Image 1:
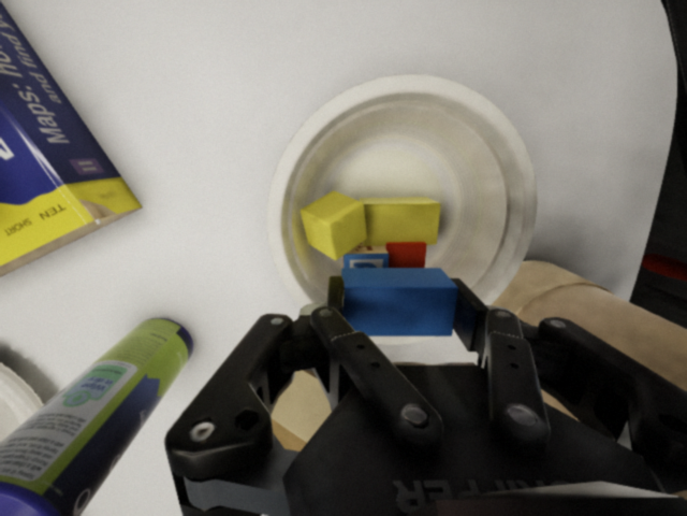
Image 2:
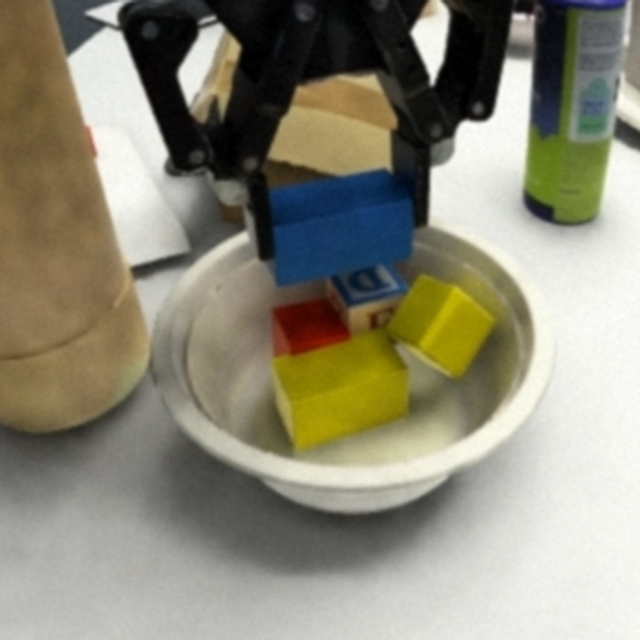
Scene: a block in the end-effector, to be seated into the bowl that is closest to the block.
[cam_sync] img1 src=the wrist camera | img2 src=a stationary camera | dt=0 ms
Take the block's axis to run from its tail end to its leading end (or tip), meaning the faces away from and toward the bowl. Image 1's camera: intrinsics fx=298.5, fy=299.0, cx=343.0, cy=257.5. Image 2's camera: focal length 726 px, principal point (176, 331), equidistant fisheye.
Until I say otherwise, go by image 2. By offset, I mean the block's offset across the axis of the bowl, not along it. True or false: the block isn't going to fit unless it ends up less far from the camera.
True
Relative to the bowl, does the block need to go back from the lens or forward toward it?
Forward toward the lens, 36.6 mm.
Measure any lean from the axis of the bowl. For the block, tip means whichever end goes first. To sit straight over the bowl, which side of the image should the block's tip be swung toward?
Right
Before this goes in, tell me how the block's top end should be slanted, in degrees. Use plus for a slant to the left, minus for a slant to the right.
+3°
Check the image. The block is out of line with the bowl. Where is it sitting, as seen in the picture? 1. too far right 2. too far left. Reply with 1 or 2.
2
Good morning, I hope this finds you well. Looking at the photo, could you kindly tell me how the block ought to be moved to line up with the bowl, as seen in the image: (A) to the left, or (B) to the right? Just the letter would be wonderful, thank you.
B
